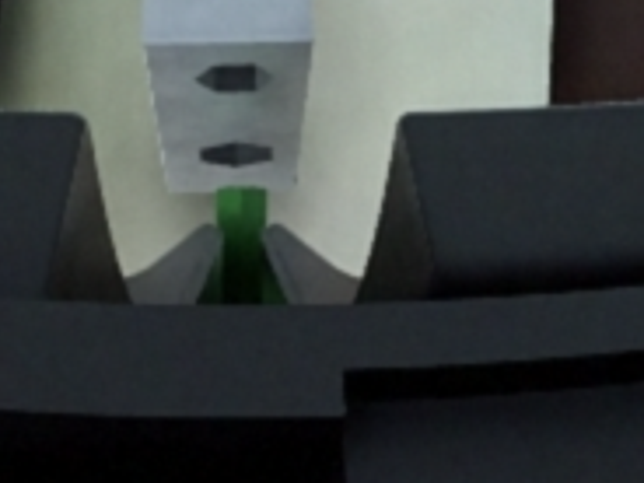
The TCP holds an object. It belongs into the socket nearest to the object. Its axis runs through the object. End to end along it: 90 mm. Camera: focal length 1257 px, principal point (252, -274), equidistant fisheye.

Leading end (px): (241, 189)
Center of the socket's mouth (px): (236, 154)
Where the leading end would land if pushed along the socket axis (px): (240, 144)
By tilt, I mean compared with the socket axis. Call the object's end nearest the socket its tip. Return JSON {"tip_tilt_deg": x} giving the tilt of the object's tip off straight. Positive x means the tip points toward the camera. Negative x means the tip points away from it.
{"tip_tilt_deg": 11}
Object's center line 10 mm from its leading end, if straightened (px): (243, 259)
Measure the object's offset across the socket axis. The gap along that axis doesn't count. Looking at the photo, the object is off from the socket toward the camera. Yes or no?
Yes
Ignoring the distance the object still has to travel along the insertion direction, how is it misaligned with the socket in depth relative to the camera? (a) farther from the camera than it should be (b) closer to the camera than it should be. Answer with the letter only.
b
